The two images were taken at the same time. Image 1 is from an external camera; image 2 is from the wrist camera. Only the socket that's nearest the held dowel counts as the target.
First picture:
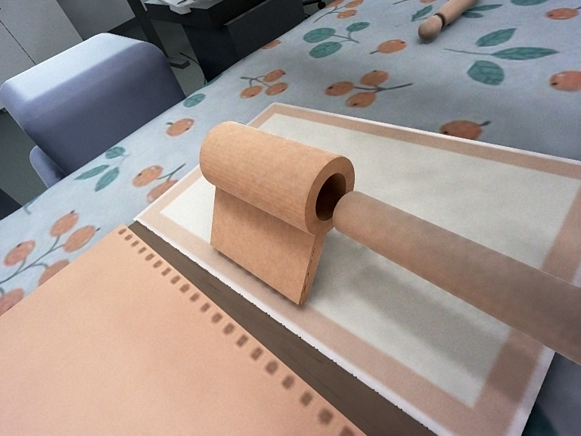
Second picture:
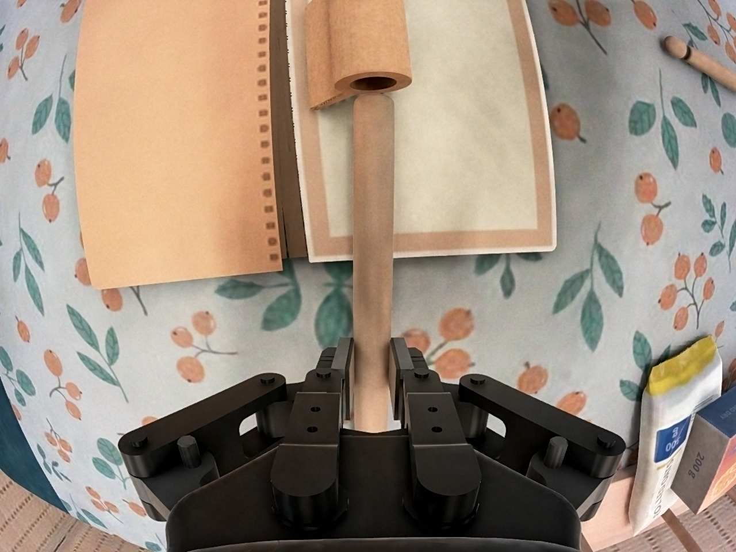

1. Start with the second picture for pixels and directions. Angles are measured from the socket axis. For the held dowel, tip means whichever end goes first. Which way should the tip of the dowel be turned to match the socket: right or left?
Left

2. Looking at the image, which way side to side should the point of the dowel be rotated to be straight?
Left

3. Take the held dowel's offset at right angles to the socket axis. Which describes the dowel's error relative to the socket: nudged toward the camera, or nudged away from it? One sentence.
It's nudged away from the camera.

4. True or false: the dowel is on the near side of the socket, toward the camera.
False
